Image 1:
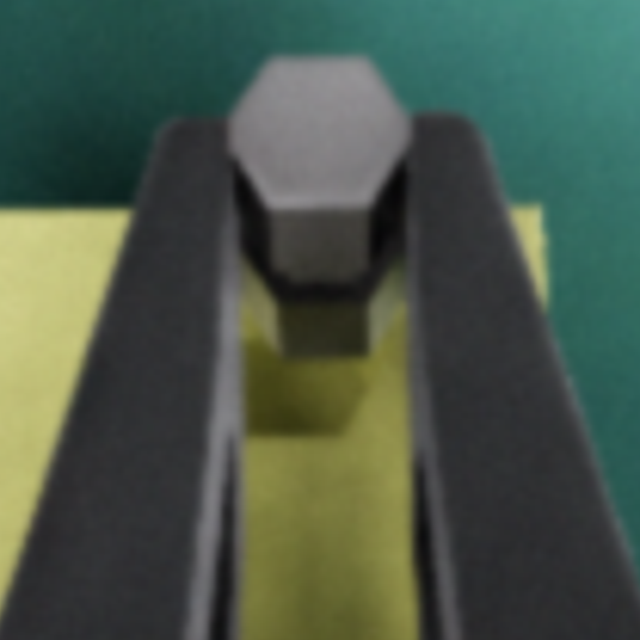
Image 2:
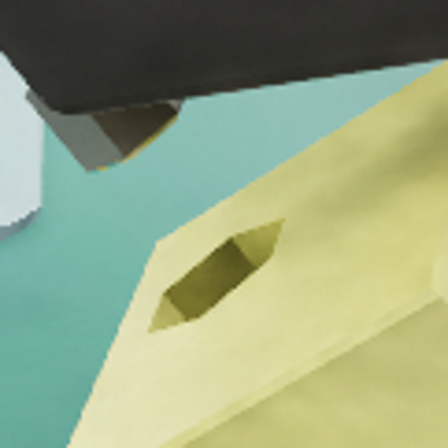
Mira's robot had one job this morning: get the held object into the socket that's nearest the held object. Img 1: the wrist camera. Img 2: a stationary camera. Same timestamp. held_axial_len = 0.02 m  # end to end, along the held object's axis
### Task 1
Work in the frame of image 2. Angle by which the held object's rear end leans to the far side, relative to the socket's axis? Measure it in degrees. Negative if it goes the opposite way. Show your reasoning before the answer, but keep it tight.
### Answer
Leading end at (144, 135)
10 mm back along its center line: (58, 31)
If it were straight, that would be at (59, 29)
The difference has a component of 0.1 px to the near side
At about 2.03 px/mm, that's 0.1 / 2.03 = 0.0 mm
Its rear end leans asin(0.0 / 10) = 0° that way
Answer: 0
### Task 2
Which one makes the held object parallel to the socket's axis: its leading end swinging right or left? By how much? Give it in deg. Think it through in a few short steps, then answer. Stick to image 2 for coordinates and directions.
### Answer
Leading end at (144, 135)
10 mm back along its center line: (58, 31)
If it were straight, that would be at (59, 29)
The difference has a component of 1.7 px left
At about 13.81 px/mm, that's 1.7 / 13.81 = 0.1 mm
Its rear end leans asin(0.1 / 10) = 1° that way, so its leading end points right
Answer: 1° left
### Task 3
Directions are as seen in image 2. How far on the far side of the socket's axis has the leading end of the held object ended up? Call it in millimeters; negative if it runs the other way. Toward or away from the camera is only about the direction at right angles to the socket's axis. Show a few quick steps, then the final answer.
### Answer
Image 2: leading end at (144, 135), socket at (215, 276)
Image 1: leading end at (324, 295), socket at (288, 348)
Let g be the gap along the axis, d the offset away from image 2's camera, and s the offset to the right in image 2
s ≈ 2.4 mm
In image 2 it looks 11.3 mm out along the axis: 0.96 g + 0.28 d = 11.3
In image 1 it looks 2.2 mm across the axis (right is positive): 0.92 d + 0.38 s = 2.2
Solving: g = 11.4 mm, d = 1.4 mm
Answer: 1.4
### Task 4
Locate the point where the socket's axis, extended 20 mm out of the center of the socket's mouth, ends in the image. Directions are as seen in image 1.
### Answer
(282, 202)
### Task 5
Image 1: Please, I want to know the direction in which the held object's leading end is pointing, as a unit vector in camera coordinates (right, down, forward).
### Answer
[0.00, 0.46, 0.89]
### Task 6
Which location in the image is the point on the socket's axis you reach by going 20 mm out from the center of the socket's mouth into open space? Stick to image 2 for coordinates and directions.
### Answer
(47, 68)
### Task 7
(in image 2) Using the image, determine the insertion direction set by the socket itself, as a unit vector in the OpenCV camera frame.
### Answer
[0.60, 0.76, 0.24]
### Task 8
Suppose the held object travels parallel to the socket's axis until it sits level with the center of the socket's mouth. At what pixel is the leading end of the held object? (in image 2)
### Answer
(237, 251)
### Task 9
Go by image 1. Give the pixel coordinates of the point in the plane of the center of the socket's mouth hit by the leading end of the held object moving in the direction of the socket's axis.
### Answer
(324, 372)
